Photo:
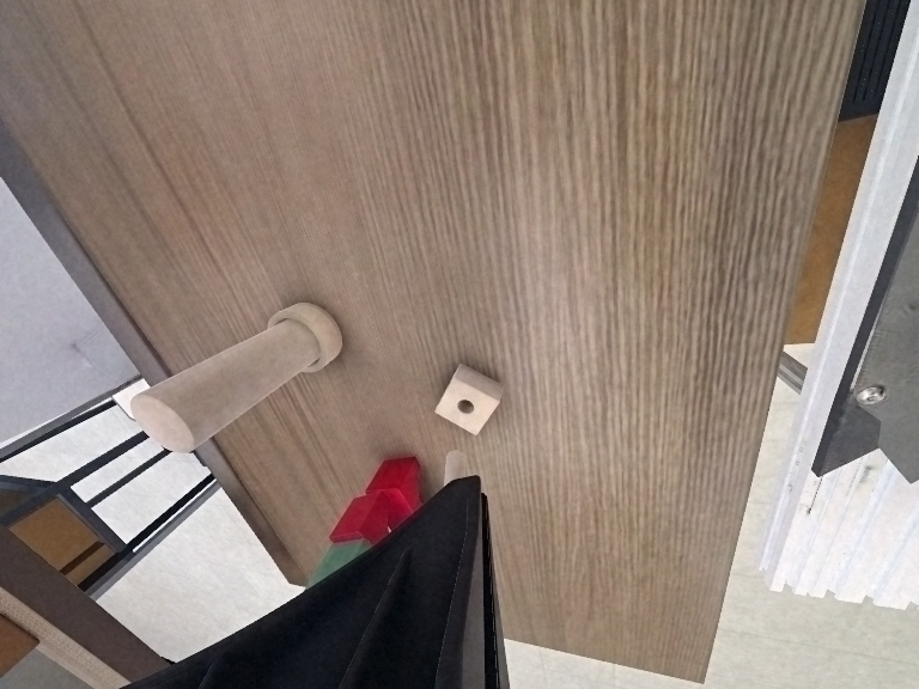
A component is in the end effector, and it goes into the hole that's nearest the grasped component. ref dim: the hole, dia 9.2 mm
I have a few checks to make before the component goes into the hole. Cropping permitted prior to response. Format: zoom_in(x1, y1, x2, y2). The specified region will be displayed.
zoom_in(380, 380, 500, 500)
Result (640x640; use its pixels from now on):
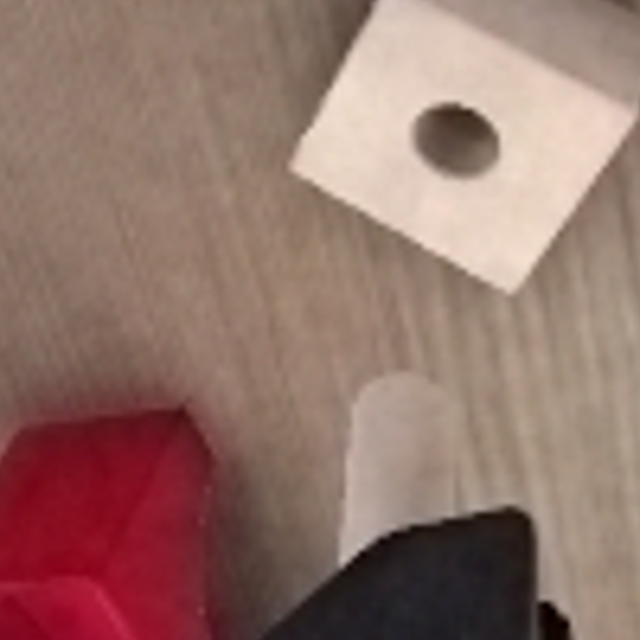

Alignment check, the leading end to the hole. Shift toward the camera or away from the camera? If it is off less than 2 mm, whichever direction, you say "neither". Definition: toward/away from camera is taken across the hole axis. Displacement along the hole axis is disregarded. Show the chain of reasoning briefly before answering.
Leading end at (403, 411), hole at (454, 143)
Gap along the axis ≈ 32.4 mm
Pushed straight in, it lands at (484, 182)
Its miss has a component of 25.0 px away from the camera
Scale that way ≈ 7.26 px/mm
Offset = 25.0 / 7.26 = 3.4 mm
So: Toward

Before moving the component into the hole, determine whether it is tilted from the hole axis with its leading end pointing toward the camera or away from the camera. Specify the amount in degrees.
Away, 9 deg

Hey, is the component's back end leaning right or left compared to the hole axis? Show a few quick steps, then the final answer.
Leading end at (403, 411)
10 mm back along its center line: (399, 494)
If it were straight, that would be at (371, 500)
The difference has a component of 24.0 px right
At about 11.97 px/mm, that's 24.0 / 11.97 = 2.0 mm
Its back end leans asin(2.0 / 10) = 12° that way, so its leading end points left
So: Right
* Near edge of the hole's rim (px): (467, 110)
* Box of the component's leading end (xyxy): [353, 371, 453, 450]
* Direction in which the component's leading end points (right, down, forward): [0.02, -0.36, 0.93]
